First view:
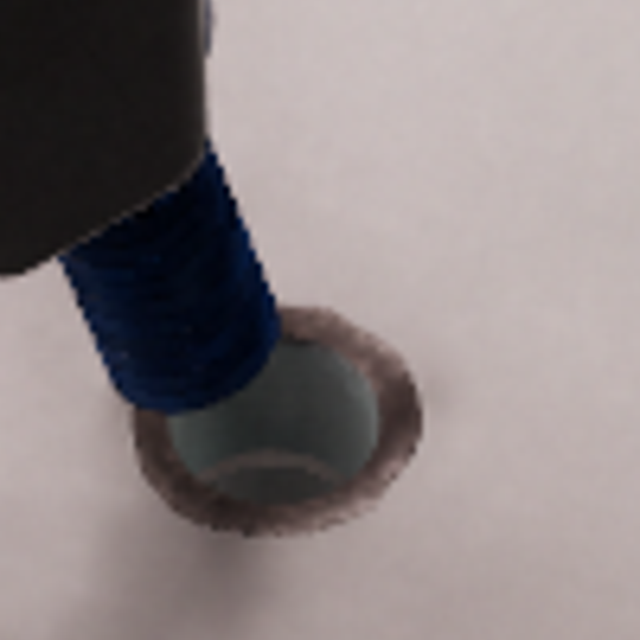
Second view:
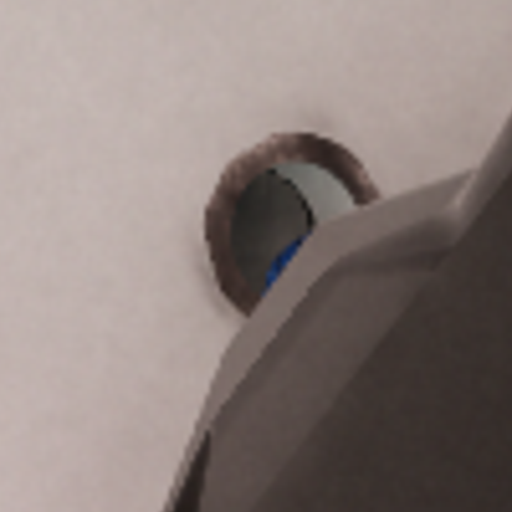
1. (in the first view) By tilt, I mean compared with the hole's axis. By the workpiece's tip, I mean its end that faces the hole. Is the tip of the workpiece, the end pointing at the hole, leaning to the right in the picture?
Yes
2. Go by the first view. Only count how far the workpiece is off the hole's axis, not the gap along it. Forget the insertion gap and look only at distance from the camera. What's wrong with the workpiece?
Too close to the camera.
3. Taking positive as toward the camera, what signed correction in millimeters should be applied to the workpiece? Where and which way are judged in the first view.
-0.8 mm
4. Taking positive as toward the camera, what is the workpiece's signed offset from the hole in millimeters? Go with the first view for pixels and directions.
+0.8 mm
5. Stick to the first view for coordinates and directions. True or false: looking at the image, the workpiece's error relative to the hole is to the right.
False
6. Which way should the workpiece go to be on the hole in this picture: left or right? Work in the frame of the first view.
right
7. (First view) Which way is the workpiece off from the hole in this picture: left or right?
left
